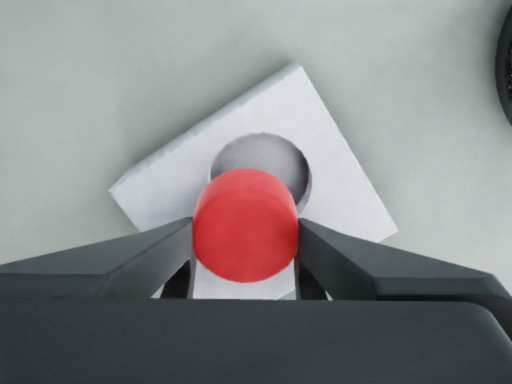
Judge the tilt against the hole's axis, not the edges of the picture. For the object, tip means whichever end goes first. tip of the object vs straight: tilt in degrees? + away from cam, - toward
-6.2°

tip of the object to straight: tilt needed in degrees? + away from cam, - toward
+6.2°

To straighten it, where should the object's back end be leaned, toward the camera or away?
It should be leaned toward the camera.

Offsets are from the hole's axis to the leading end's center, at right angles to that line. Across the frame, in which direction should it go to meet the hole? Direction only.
right

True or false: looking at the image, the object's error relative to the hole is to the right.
False

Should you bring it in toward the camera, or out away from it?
In toward the camera

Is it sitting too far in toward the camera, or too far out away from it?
Too far out away from it

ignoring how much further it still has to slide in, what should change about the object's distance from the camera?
make it closer
